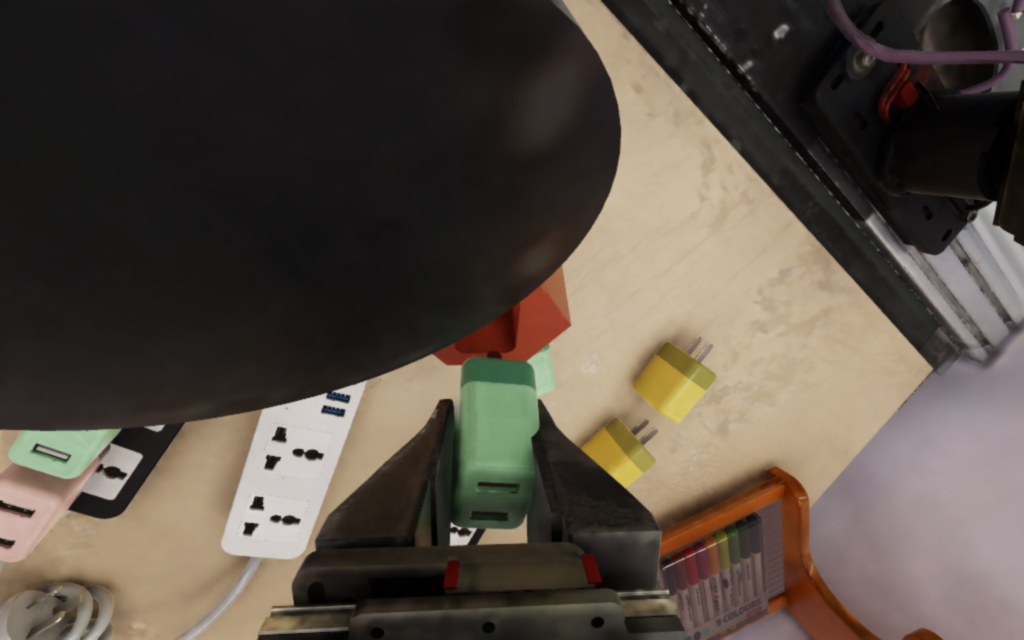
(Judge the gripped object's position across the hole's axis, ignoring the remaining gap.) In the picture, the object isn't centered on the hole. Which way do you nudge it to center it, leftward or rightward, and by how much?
Leftward, 2 mm
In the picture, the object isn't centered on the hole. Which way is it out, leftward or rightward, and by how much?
Rightward, 2 mm
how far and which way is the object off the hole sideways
2 mm right
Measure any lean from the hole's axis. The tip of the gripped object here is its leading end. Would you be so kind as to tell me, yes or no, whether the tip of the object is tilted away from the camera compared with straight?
Yes
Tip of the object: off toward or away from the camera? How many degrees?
Away, 14°
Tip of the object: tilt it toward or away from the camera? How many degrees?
Toward, 14°
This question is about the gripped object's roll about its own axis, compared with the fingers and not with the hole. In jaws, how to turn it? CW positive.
-9°
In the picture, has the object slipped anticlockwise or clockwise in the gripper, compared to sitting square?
clockwise
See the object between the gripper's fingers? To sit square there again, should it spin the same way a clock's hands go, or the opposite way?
It should spin the opposite way to a clock's hands, by 9°.
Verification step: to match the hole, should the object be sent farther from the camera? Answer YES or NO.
NO
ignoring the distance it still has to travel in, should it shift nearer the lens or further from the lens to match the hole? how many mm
nearer the lens, 4 mm
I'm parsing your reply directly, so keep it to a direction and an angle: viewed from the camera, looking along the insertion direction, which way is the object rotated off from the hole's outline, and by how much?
clockwise 7°
